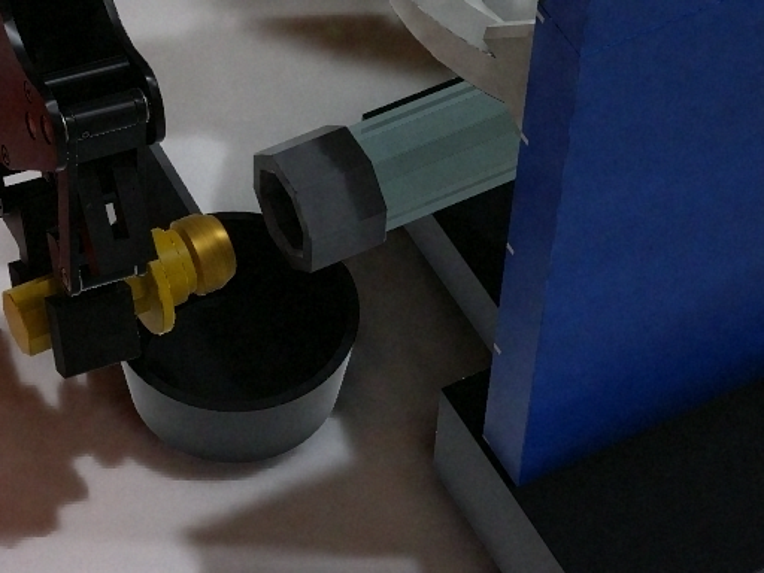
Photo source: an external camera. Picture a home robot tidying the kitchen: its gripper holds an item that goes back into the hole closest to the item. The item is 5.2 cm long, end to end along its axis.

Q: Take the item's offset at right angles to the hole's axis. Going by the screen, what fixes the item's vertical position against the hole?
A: Bring it higher

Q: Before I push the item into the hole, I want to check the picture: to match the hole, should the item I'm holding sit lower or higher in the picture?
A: higher
